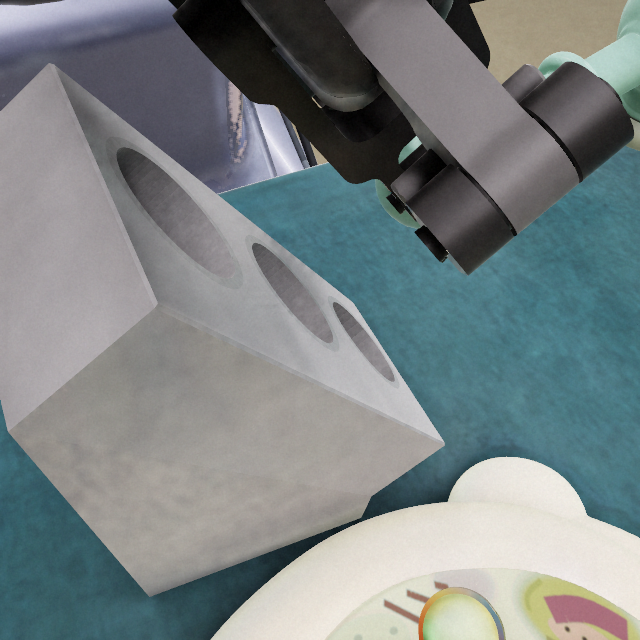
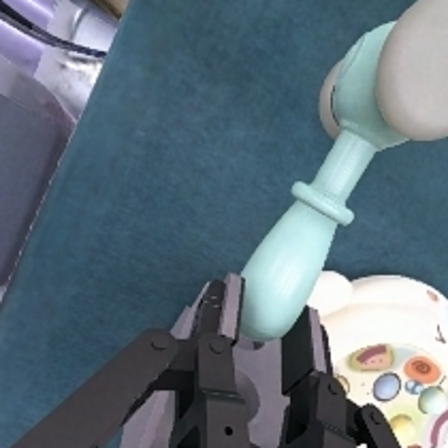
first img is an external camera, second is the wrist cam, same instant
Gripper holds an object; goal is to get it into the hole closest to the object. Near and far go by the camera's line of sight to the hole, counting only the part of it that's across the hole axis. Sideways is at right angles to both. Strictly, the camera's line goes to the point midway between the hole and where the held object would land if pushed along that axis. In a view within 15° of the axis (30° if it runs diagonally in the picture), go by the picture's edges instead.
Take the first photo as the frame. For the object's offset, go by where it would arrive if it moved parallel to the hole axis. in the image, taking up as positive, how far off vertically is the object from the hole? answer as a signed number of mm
+3.9 mm
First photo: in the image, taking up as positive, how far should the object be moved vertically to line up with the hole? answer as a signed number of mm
-3.9 mm
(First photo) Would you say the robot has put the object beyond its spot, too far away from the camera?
Yes
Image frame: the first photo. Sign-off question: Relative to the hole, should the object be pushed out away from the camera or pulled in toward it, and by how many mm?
In toward the camera, 12.8 mm
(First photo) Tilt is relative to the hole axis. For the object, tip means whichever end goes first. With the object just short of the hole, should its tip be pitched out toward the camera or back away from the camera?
Back away from the camera
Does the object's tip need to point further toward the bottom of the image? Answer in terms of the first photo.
Yes
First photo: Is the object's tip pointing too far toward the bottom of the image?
No
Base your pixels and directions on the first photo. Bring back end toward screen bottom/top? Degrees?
Toward screen top, 9°
